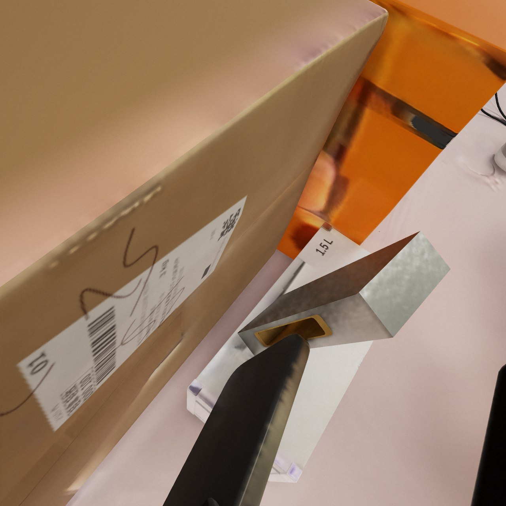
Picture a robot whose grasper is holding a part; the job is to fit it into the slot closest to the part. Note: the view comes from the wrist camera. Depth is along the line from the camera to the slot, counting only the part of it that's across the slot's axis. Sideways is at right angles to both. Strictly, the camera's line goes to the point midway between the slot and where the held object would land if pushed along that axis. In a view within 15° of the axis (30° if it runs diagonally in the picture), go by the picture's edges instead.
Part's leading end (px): (270, 353)
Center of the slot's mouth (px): (286, 333)
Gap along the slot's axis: 10.7 mm
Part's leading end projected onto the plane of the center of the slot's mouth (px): (281, 342)
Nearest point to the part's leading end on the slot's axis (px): (274, 345)
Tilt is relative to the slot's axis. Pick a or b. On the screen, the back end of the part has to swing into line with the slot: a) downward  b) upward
b
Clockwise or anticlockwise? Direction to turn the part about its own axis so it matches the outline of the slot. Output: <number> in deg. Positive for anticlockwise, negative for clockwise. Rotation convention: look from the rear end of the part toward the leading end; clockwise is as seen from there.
-1.4
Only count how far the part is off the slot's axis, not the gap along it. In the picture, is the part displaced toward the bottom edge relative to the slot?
Yes
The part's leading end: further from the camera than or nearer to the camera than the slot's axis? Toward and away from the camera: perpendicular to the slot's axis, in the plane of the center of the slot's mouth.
Further
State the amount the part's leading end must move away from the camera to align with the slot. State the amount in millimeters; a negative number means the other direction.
-14.4
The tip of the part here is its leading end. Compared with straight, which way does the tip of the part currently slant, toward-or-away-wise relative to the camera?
Away from the camera
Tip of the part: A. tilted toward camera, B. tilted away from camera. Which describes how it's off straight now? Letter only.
B
